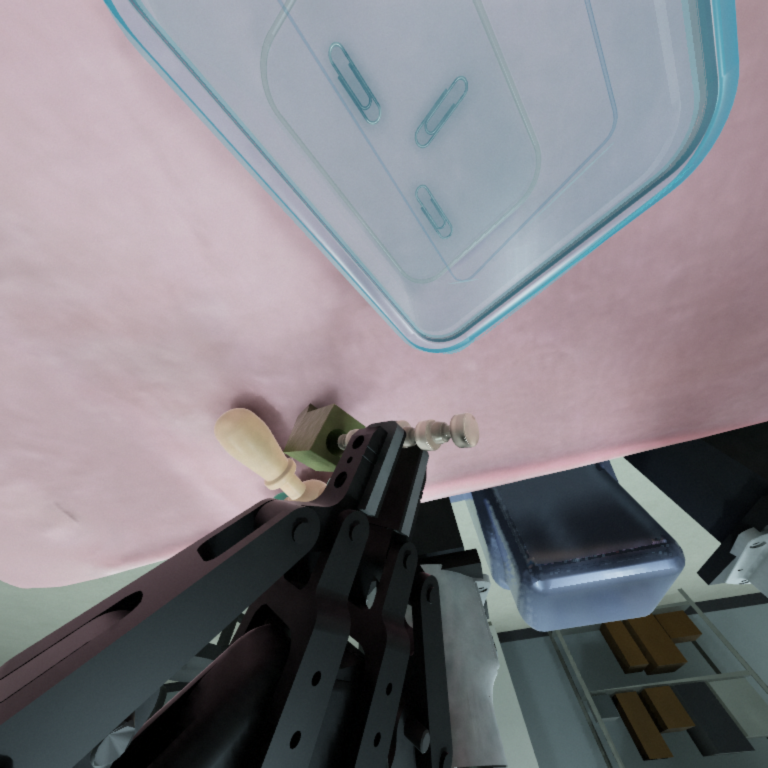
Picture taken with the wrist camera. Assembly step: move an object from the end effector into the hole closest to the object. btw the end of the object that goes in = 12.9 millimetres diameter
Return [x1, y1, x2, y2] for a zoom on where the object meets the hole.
[290, 380, 390, 480]
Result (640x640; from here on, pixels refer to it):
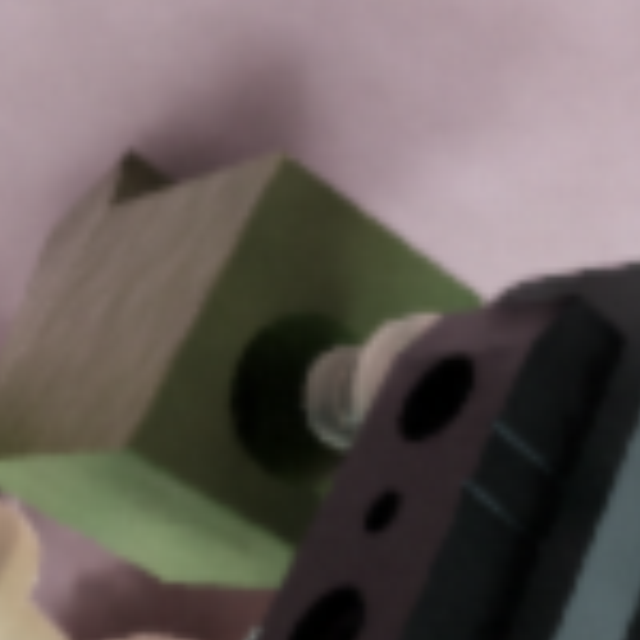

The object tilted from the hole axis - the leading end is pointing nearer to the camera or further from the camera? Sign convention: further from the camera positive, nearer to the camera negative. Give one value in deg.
-3

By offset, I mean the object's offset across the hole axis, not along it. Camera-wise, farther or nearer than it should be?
Farther

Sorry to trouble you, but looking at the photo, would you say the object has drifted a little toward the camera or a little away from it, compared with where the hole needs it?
away

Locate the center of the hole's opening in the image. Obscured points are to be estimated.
(307, 397)

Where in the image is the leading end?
(338, 398)

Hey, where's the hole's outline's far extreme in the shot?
(378, 389)

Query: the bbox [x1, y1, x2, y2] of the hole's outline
[231, 312, 378, 484]

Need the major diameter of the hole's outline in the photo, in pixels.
173

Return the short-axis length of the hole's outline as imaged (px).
146

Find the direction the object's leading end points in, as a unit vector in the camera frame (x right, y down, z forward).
[-0.70, 0.21, 0.68]

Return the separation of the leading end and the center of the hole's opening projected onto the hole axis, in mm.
2

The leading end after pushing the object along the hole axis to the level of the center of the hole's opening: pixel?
(323, 400)
